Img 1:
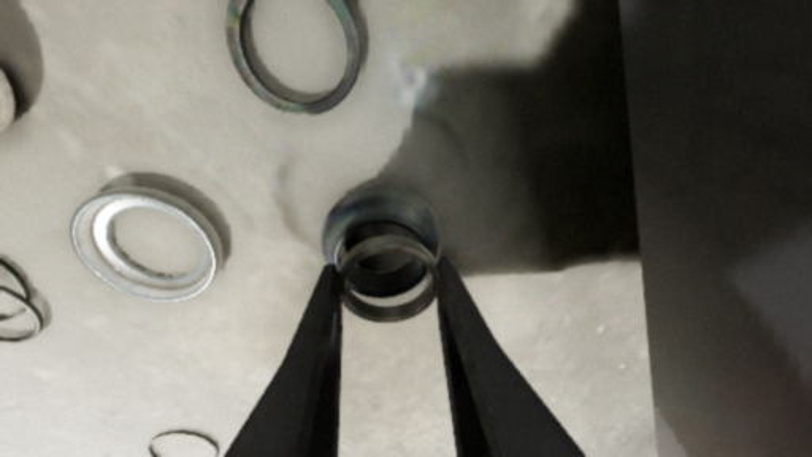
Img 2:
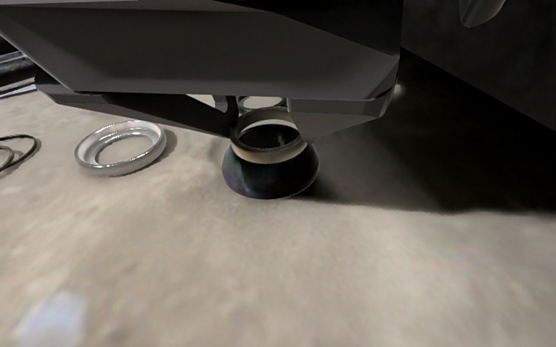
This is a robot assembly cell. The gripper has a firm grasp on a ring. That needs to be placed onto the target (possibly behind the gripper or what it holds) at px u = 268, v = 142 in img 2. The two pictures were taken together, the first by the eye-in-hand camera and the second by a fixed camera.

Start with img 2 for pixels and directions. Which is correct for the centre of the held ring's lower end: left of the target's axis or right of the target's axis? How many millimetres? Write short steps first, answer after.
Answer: Leading end at x=270, y=138, target at x=268, y=142
Gap along the axis ≈ 4.7 mm
Pushed straight on, it lands at x=270, y=146
Its miss has a component of 2.1 px right
Scale that way ≈ 2.16 px/mm
Offset = 2.1 / 2.16 = 1.0 mm
Answer: Right, 1.0 mm
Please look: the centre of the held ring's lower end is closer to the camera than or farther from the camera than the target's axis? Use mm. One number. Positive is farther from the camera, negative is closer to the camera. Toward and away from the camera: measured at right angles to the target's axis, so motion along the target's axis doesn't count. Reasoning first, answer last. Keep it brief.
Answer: Img 2: leading end at x=270, y=138, target at x=268, y=142
Img 1: leading end at x=388, y=276, target at x=382, y=260
Let g be the gap along the axis, d the offset away from img 2's camera, and s the offset to the right in img 2
s ≈ 1.0 mm
In img 2 it looks 1.7 mm out along the axis: 0.84 g + 0.55 d = 1.7
In img 1 it looks 5.5 mm out along the axis: 0.55 g - 0.8 d - 0.24 s = 5.5
Solving: g = 4.6 mm, d = -4.0 mm
Answer: -4.0
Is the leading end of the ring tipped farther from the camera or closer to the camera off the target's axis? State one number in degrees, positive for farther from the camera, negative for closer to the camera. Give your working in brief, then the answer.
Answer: If it were straight, the ring would be seen about 58° from end-on
It's seen about 54° from end-on
Its back end leans 58 - 54 = 4° closer to the camera, so its leading end points farther from the camera
Answer: +4
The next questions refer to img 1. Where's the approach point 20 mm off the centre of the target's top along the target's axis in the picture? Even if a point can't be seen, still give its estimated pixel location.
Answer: x=383, y=297
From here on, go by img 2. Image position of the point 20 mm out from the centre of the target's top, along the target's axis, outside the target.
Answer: x=264, y=103
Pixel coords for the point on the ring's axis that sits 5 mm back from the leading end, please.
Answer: x=268, y=129
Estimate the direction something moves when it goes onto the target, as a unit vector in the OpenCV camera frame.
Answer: [0.06, 0.77, 0.63]
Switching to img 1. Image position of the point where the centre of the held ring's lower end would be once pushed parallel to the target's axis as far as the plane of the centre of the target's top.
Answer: x=388, y=268
